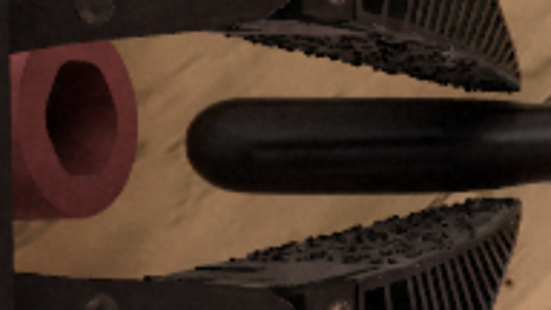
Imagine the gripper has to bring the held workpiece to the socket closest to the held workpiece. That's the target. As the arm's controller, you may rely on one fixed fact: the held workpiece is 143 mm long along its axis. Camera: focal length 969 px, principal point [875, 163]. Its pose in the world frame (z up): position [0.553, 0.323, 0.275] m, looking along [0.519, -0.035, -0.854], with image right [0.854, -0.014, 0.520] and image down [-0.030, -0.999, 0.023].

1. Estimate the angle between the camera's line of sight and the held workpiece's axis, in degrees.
67 degrees
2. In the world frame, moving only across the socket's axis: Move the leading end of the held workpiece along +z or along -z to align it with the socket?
+z
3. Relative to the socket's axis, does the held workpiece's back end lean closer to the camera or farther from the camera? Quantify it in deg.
farther, 1 degree
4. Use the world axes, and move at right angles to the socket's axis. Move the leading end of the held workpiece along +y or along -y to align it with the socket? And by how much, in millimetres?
+y, 5 mm
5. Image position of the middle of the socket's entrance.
[83, 119]
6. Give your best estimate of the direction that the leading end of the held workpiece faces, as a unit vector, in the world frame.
[-0.94, 0.01, -0.33]
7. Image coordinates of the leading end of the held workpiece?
[190, 144]
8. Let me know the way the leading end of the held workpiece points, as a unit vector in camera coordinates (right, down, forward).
[-0.98, 0.01, -0.20]
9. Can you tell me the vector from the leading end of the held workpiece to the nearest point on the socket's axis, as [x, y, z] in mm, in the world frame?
[-2.9, 4.9, 7.7]
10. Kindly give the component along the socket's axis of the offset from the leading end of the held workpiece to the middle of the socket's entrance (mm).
14 mm
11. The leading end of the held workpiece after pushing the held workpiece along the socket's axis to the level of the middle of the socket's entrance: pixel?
[111, 145]
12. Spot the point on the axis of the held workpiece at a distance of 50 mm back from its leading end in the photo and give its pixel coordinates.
[466, 143]
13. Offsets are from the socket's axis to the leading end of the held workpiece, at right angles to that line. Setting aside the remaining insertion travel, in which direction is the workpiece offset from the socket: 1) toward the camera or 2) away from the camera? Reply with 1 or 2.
2
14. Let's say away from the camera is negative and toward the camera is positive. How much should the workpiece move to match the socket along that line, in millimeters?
+8 mm
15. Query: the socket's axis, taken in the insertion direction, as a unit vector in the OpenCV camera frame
[-0.98, 0.02, -0.19]
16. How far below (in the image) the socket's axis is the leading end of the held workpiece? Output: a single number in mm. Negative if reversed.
5
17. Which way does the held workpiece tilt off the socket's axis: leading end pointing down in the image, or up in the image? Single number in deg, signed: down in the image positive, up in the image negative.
-1
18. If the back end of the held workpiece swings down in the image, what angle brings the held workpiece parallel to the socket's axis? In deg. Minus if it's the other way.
-1
